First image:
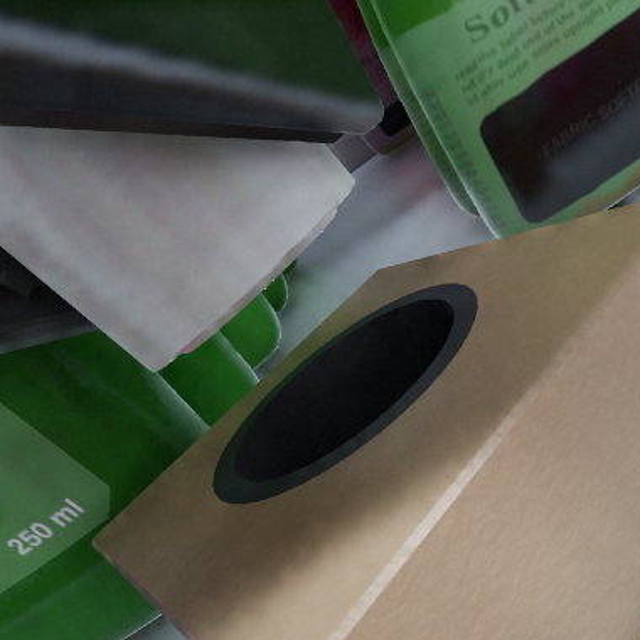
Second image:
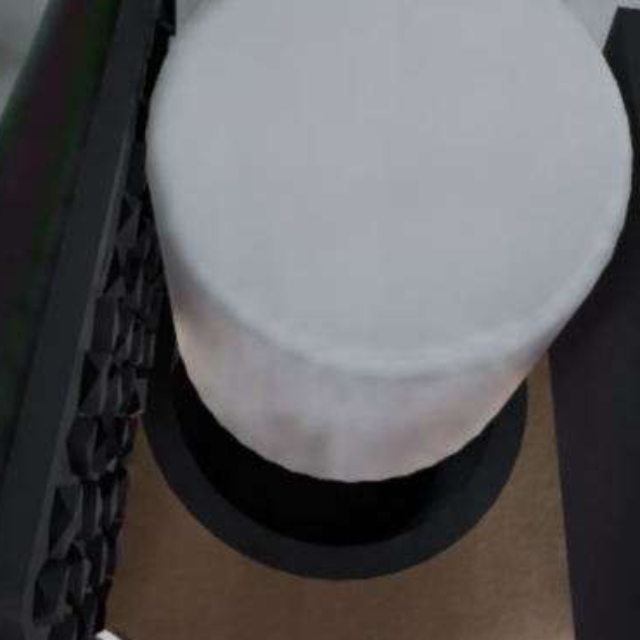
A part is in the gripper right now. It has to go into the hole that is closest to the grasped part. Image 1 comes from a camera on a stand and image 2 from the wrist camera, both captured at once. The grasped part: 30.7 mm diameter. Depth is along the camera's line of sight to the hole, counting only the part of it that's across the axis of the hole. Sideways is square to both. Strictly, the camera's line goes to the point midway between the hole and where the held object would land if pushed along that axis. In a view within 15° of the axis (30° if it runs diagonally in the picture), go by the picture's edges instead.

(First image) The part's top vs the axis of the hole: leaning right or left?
Left
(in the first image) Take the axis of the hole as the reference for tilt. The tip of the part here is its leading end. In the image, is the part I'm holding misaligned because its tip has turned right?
Yes
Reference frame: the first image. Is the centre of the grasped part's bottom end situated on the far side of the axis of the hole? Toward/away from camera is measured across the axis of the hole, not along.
Yes
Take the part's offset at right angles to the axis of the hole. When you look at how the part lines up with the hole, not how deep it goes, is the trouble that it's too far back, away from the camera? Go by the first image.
Yes
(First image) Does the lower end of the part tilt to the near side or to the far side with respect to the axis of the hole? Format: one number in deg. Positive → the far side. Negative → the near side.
-4
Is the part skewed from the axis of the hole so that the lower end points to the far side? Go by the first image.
No
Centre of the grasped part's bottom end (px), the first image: [261, 281]
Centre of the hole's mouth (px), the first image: [342, 382]
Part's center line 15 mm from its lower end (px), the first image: [143, 164]
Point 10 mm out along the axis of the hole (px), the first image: [284, 315]
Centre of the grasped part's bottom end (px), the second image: [352, 309]
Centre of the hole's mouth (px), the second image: [338, 379]
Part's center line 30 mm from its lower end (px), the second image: [388, 162]
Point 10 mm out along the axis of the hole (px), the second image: [359, 352]
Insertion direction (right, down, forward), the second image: [-0.20, 0.27, 0.94]
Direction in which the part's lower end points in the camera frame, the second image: [-0.08, 0.28, 0.96]
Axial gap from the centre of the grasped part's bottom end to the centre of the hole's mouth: 13.7 mm
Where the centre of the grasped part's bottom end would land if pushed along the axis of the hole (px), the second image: [325, 351]
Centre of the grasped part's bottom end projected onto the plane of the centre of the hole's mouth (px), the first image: [340, 374]
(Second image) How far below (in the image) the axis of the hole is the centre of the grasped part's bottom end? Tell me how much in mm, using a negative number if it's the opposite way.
-2.8
